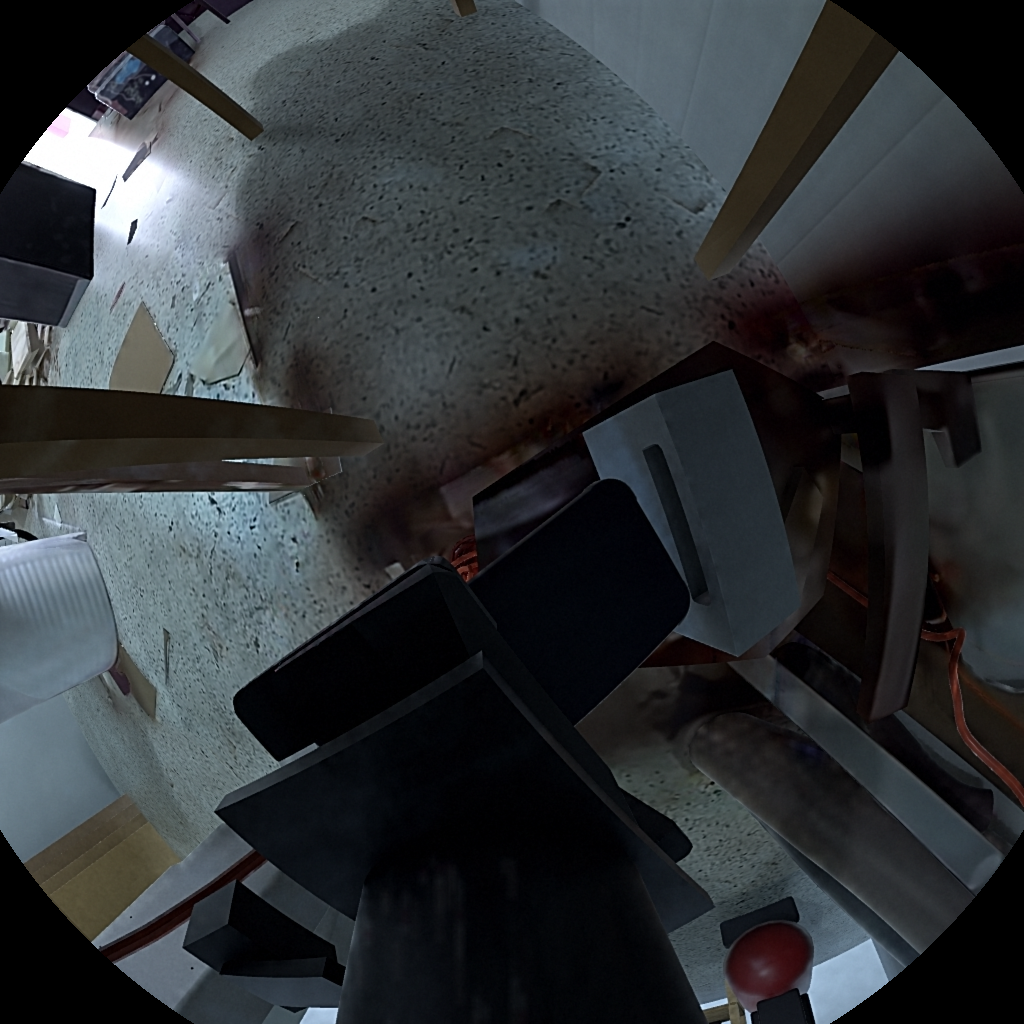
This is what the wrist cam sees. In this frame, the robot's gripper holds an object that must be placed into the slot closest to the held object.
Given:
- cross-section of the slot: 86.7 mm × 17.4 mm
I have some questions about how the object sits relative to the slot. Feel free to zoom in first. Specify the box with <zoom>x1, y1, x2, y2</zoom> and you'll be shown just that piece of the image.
<zoom>430, 340, 820, 730</zoom>
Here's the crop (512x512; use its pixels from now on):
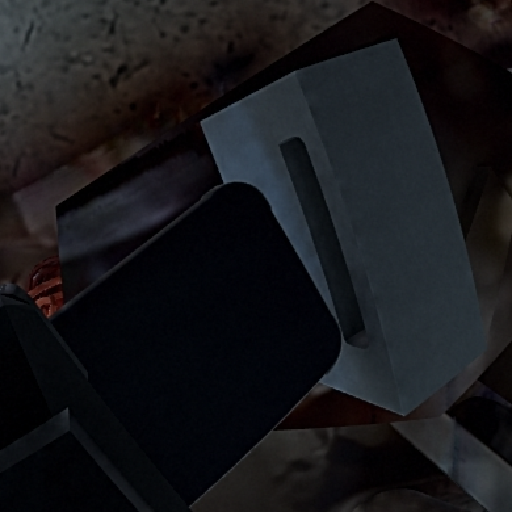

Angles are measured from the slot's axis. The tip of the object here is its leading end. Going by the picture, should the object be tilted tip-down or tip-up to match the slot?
tip-down

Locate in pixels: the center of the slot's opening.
(327, 247)

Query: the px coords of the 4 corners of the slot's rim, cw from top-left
(277, 142), (301, 134), (371, 351), (345, 344)

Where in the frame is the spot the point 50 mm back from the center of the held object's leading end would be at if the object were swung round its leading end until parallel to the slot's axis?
(180, 322)

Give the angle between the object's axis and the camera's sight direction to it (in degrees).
59°

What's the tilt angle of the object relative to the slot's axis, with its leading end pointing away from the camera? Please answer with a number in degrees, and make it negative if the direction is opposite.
3

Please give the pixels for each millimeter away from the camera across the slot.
1.4

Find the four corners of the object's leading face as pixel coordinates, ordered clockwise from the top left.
(242, 188), (260, 183), (346, 334), (327, 331)

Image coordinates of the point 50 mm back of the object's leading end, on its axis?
(201, 351)

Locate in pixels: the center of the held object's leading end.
(297, 262)

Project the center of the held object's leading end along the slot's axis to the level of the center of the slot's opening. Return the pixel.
(327, 247)

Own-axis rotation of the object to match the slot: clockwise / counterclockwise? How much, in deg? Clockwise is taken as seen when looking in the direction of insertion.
0°
